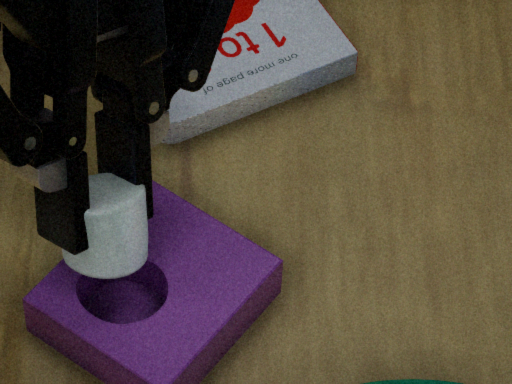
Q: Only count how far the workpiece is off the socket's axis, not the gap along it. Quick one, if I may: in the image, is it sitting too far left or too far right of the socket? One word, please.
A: left
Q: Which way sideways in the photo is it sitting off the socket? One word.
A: left
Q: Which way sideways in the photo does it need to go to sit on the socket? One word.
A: right
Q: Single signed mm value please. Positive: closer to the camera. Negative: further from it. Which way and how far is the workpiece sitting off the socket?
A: -7.6
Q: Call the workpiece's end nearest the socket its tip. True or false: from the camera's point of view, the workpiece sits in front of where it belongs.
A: False
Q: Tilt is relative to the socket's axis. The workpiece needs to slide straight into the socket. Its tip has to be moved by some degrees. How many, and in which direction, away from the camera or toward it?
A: 22 degrees, away from the camera.
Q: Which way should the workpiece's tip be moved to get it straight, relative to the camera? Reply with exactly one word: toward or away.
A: away
